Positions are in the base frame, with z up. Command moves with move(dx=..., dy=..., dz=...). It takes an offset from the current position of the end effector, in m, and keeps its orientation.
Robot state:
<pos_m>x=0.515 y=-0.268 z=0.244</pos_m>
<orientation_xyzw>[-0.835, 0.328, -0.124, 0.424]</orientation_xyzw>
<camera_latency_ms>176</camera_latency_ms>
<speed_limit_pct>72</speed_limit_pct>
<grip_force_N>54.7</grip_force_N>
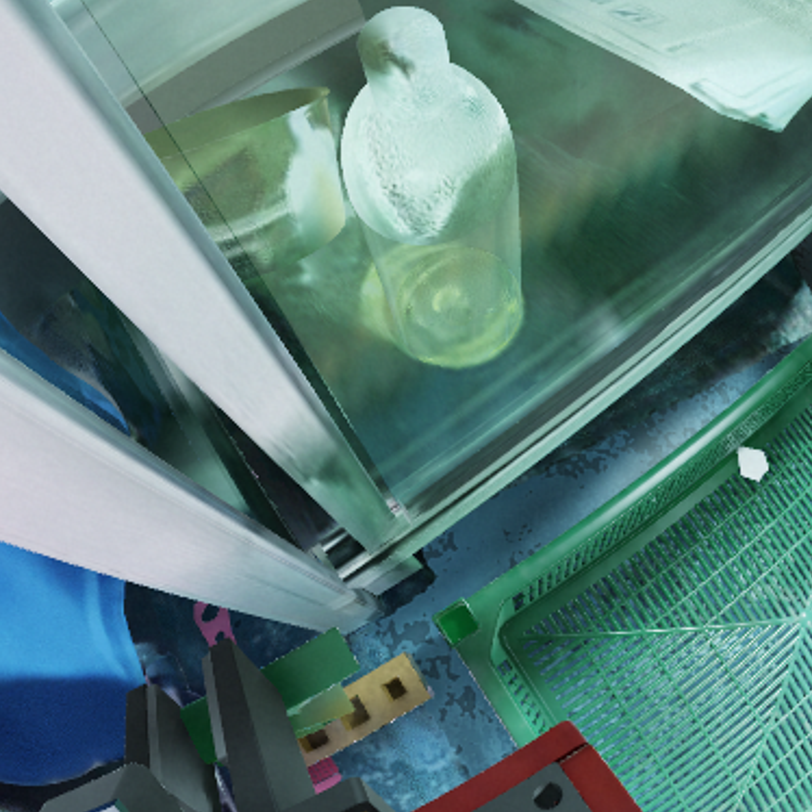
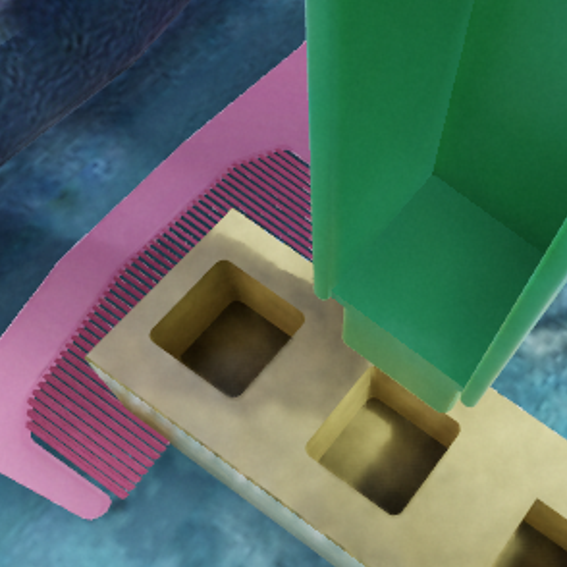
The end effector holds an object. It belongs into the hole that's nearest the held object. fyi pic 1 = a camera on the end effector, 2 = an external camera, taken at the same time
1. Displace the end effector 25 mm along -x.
move(dx=-0.025, dy=0.000, dz=0.000)
